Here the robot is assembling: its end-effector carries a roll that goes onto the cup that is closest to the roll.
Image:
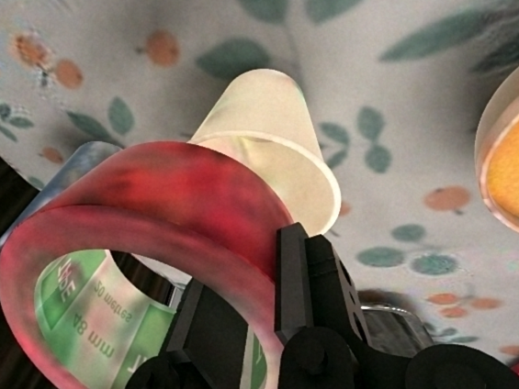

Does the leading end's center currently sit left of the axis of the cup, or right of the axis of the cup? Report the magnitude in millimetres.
22 mm left

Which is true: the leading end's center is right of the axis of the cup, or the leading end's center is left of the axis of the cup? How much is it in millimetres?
22 mm left

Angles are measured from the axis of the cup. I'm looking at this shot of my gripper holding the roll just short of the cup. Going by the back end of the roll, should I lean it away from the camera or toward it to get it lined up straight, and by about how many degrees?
Away from the camera, 18°

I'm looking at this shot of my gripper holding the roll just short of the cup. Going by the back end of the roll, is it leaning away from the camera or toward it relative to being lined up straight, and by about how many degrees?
Toward the camera, 18°

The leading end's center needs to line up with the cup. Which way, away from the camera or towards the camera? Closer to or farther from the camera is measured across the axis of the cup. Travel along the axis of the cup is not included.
Towards

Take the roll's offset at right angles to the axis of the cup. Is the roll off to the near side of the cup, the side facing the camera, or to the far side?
far

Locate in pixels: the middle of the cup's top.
[245, 202]

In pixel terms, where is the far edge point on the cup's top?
[229, 247]

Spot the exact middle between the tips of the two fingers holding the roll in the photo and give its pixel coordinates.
[262, 275]

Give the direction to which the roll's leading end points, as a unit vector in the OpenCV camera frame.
[0.25, -0.36, 0.90]

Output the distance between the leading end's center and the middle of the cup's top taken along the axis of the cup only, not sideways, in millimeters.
20

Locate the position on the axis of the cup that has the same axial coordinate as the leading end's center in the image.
[239, 239]

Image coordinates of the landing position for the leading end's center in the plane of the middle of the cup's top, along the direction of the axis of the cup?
[192, 216]
